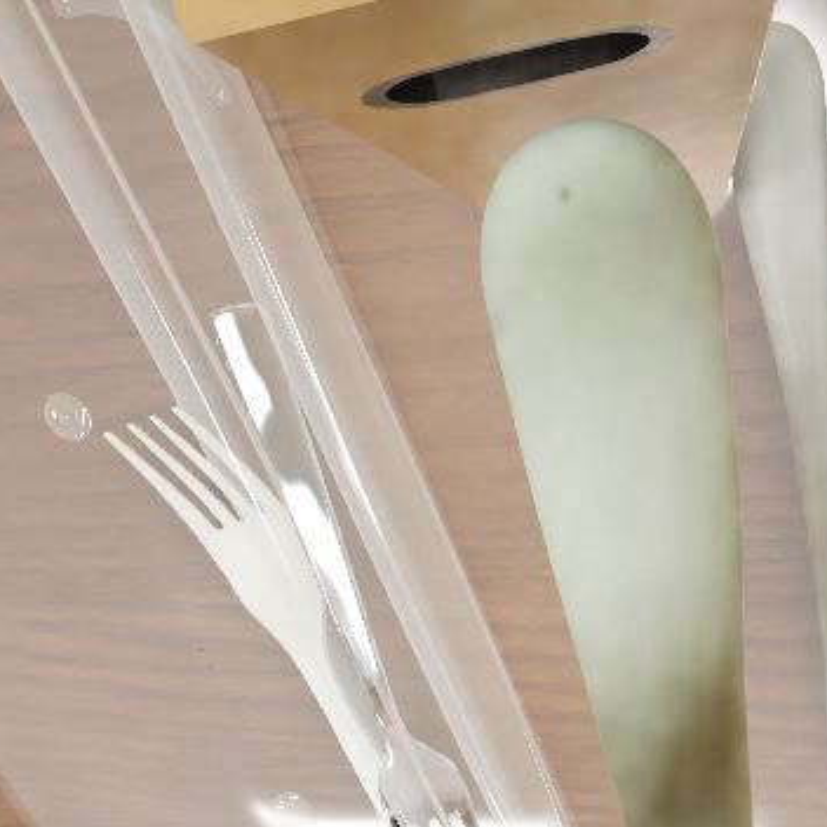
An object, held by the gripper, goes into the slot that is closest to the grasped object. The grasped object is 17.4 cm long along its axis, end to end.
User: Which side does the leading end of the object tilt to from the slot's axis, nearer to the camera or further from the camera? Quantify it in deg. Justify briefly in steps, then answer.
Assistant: If it were straight, the object would be seen about 78° from end-on
It's seen about 67° from end-on
Its back end leans 78 - 67 = 11° nearer to the camera, so its leading end points further from the camera
Final answer: 11 deg further

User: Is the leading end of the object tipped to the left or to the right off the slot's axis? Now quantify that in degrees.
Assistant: 2 deg right

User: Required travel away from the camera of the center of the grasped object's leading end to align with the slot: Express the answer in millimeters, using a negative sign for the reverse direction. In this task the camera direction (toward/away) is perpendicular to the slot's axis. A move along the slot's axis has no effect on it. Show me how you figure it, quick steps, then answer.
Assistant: Leading end at (574, 124), slot at (516, 69)
Gap along the axis ≈ 4.1 mm
Pushed straight in, it lands at (564, 71)
Its miss has a component of 11.2 px further from the camera
Scale that way ≈ 3.51 px/mm
Offset = 11.2 / 3.51 = 3.2 mm
Final answer: -3.2

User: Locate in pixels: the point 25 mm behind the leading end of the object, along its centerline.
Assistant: (622, 407)
